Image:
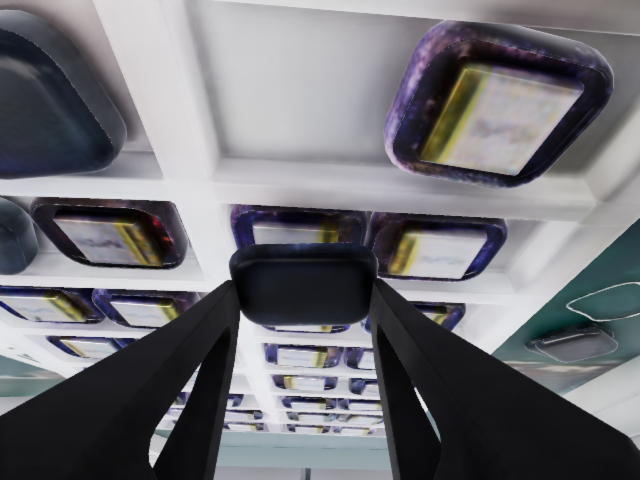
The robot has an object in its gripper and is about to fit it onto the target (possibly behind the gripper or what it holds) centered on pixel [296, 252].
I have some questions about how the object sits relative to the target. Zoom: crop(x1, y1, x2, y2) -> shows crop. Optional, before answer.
crop(190, 170, 450, 430)
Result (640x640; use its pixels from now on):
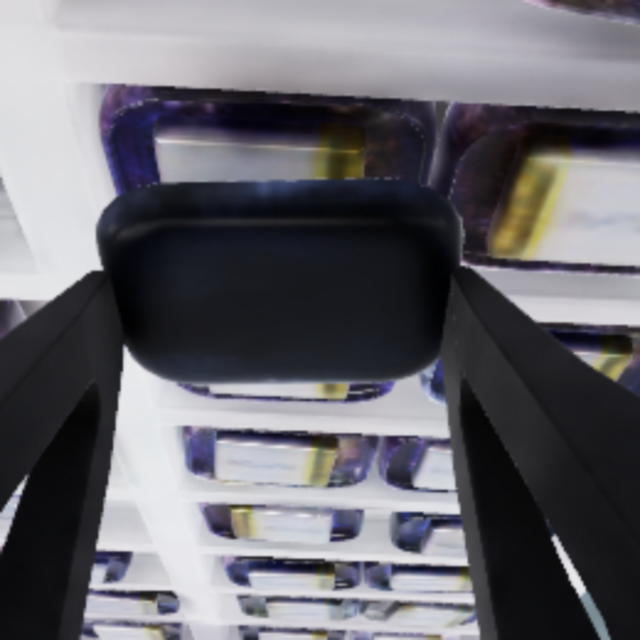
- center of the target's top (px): [261, 202]
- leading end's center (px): [283, 286]
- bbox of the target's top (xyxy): [150, 139, 367, 256]
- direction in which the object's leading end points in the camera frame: [0.00, -0.66, 0.75]
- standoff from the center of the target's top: 15.7 mm
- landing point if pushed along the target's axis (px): [289, 192]
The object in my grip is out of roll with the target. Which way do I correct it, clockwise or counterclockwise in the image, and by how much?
Clockwise, by 4°.
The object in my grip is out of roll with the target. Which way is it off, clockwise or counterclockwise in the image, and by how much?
Counterclockwise, by 4°.
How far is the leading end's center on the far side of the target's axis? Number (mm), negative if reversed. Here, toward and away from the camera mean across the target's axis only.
-3.1
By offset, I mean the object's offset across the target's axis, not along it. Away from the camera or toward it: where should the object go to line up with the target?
Away from it
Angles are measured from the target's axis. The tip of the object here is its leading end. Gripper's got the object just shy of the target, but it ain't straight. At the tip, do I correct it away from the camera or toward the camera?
Toward
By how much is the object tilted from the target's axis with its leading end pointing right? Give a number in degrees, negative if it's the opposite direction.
-1
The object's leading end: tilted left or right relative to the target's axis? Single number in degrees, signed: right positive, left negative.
-1
